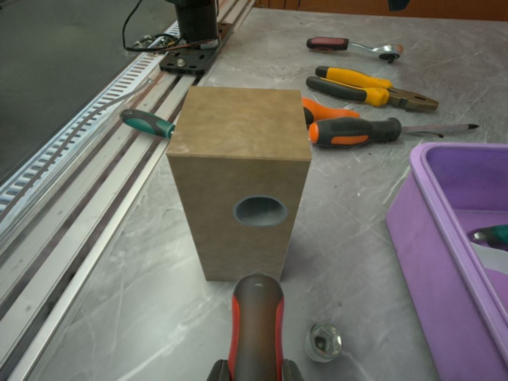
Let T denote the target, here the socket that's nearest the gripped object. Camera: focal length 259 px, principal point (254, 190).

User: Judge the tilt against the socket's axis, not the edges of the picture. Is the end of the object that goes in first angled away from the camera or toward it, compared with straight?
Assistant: toward

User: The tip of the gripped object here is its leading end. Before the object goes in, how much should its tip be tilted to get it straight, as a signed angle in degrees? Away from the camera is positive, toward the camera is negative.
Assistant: +5°

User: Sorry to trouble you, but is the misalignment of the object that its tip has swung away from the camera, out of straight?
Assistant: No

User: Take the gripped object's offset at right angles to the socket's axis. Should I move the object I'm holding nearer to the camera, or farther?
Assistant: I should move it nearer.
